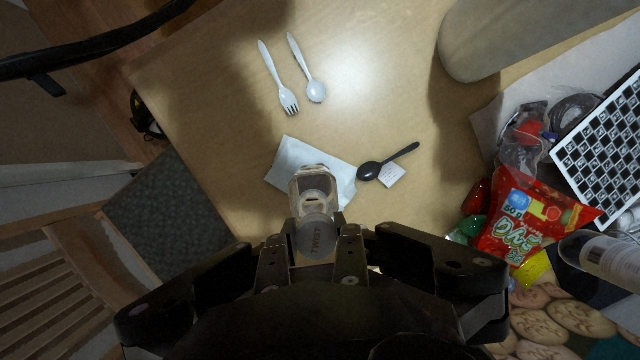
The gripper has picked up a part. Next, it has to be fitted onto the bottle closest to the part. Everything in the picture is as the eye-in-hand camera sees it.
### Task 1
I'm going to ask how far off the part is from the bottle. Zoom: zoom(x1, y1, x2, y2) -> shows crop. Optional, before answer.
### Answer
zoom(270, 170, 370, 270)
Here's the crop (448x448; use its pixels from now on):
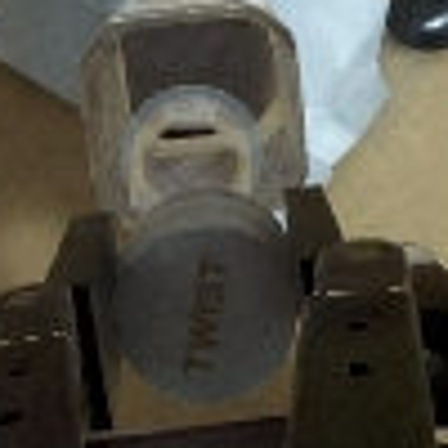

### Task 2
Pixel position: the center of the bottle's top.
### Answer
(189, 180)

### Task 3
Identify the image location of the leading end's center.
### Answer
(207, 274)

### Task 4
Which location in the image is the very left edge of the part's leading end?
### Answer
(118, 271)

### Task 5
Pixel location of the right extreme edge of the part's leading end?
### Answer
(296, 276)

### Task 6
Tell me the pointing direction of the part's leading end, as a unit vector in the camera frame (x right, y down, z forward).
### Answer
[-0.01, -0.07, 1.00]

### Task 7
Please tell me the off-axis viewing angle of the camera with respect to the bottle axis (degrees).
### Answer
16

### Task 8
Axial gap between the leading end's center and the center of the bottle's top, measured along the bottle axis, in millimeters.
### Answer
Hard to tell at this size: roughly 13 to 34 mm. A closer look would help.

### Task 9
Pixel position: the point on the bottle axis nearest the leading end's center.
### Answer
(186, 223)

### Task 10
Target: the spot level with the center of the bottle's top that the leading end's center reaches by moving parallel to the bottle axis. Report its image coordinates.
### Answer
(207, 224)

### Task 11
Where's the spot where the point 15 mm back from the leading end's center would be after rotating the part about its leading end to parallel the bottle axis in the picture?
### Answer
(207, 309)

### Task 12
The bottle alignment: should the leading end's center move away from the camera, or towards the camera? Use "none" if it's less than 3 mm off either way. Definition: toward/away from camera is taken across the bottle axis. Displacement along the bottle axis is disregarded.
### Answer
Towards

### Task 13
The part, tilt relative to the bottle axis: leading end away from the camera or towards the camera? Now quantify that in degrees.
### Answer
4 deg away

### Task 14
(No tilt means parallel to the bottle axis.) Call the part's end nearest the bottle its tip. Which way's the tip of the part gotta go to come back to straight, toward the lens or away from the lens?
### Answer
Toward
